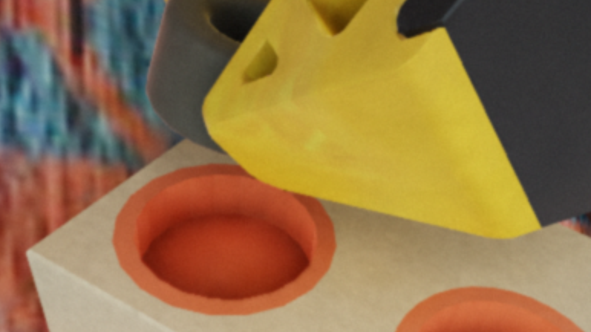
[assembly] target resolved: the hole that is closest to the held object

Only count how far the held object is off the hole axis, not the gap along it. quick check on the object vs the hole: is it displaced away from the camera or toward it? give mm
away from the camera, 13.6 mm
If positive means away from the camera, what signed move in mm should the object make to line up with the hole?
-13.6 mm
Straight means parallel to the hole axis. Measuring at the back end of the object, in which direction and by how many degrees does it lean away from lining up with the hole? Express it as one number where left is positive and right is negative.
-10°
